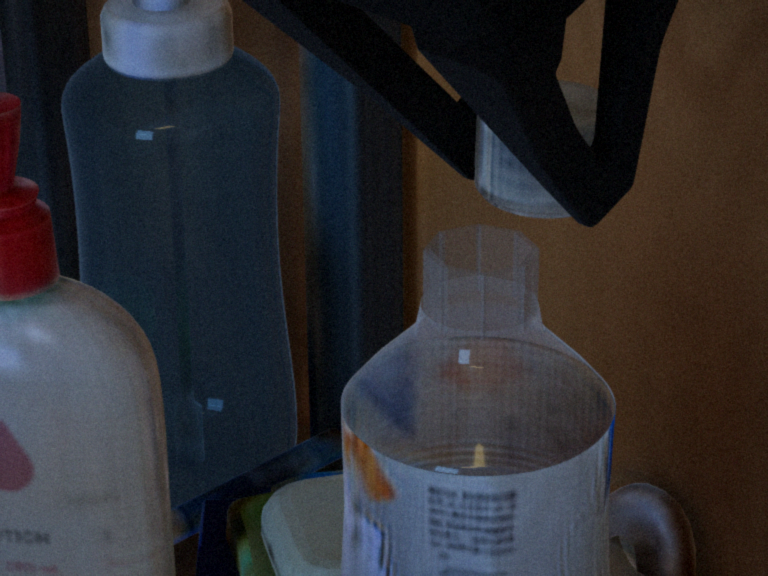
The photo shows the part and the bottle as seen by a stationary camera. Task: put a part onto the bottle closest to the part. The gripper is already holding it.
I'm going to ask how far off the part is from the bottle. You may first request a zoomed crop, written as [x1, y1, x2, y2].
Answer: [350, 60, 720, 430]
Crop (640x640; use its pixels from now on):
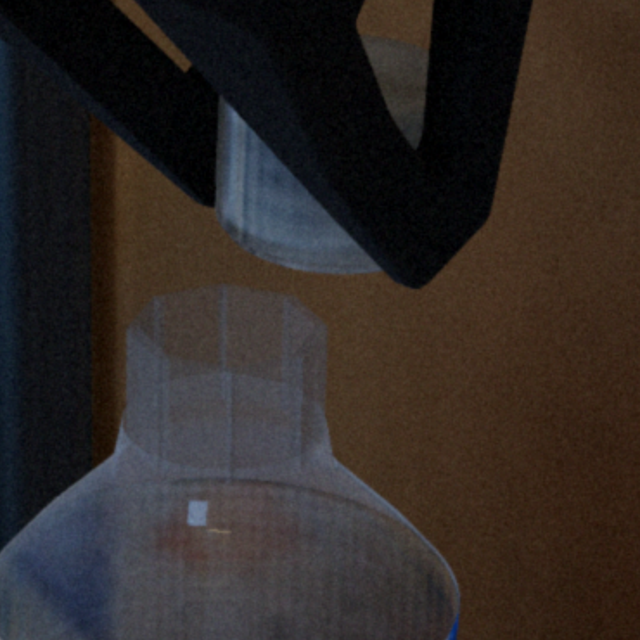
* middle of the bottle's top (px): (227, 326)
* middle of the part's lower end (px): (339, 227)
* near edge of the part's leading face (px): (340, 278)
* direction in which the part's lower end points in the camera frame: [0.01, 0.88, 0.47]
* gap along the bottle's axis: 0.015 m
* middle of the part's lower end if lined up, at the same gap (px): (229, 214)
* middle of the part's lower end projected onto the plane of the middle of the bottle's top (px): (336, 341)
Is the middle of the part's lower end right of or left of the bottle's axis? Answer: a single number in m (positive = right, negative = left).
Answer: 0.013
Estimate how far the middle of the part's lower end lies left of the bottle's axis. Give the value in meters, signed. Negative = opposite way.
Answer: -0.013
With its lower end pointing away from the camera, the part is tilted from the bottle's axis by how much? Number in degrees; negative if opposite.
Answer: 0.2
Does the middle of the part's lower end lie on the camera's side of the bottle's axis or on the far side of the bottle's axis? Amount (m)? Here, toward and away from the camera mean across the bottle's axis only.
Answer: 0.003 m to the camera's side
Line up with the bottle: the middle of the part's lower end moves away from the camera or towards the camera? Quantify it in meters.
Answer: 0.003 m away
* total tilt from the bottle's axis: 0.3 deg
